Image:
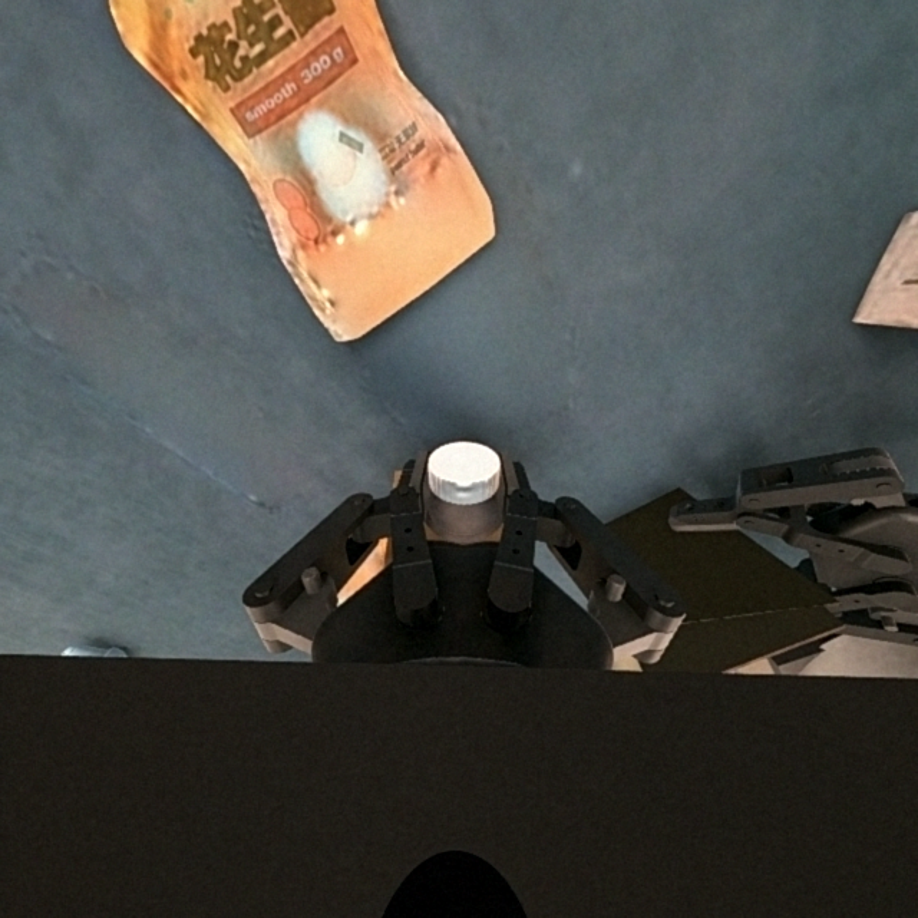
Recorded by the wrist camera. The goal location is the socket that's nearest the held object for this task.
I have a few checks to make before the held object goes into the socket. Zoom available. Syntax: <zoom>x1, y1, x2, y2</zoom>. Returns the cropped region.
<zoom>380, 440, 530, 590</zoom>
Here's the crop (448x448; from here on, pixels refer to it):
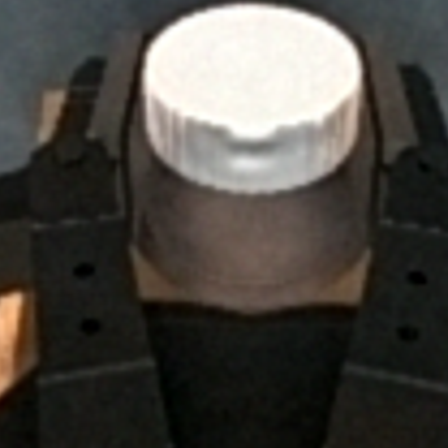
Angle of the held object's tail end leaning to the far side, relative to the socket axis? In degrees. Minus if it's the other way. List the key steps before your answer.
If it were straight, the held object would be seen about 43° from end-on
It's seen about 51° from end-on
Its tail end leans 51 - 43 = 8° to the far side, so its leading end points to the near side
Final answer: 8
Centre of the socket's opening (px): (252, 193)
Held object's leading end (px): (252, 121)
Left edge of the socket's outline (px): (144, 193)
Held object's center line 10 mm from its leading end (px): (252, 78)
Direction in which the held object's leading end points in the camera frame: [0.00, 0.82, 0.57]
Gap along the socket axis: 17.0 mm
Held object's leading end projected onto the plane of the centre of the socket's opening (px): (252, 180)
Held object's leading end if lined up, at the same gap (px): (252, 134)
